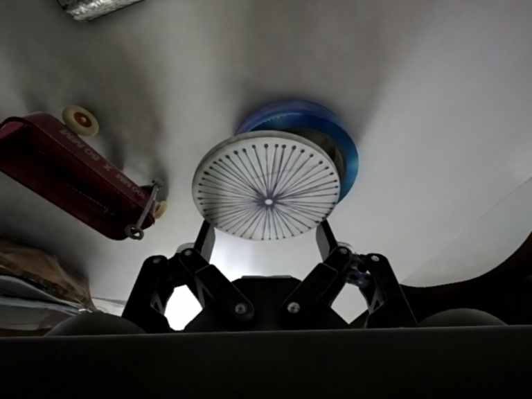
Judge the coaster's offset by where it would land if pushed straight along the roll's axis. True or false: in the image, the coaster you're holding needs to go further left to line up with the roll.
False
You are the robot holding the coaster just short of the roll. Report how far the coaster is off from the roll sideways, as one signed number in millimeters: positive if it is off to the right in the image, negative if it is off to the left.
-19.8 mm
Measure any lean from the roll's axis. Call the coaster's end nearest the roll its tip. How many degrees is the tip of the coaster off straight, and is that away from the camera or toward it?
4°, toward the camera
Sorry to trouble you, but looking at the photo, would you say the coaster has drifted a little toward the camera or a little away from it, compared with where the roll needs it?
away
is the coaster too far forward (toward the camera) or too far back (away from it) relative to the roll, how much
too far back, 3.5 mm
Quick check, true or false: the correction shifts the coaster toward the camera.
True
